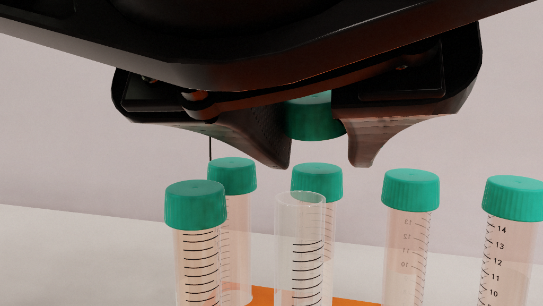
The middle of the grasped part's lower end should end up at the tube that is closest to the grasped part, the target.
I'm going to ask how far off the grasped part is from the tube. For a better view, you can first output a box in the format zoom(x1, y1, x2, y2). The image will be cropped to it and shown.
zoom(240, 100, 390, 250)
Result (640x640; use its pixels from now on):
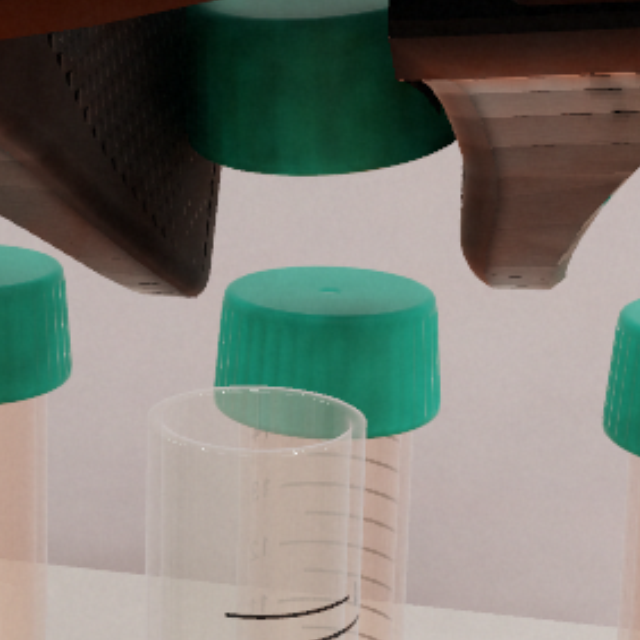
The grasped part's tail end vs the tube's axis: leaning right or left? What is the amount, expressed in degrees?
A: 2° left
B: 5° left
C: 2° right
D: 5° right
B
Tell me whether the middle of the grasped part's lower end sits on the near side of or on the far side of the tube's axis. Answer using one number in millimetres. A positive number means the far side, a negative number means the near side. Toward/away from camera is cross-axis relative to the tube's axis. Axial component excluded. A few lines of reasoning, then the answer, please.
Bottom at [327, 128], tube at [256, 417]
Gap along the axis ≈ 21.2 mm
Pushed straight on, it lands at [320, 393]
Its miss has a component of 25.9 px to the far side
Scale that way ≈ 4.07 px/mm
Offset = 25.9 / 4.07 = 6.4 mm
So: 6.4
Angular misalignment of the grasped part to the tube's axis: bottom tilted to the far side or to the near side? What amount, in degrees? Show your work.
If it were straight, the grasped part would be seen about 80° from end-on
It's seen about 71° from end-on
Its tail end leans 80 - 71 = 9° to the near side, so its bottom points to the far side
So: 9° to the far side
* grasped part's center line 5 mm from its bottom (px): [323, 65]
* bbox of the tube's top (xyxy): [146, 383, 364, 454]
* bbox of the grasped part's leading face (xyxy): [188, 85, 470, 177]
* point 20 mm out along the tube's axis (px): [261, 157]
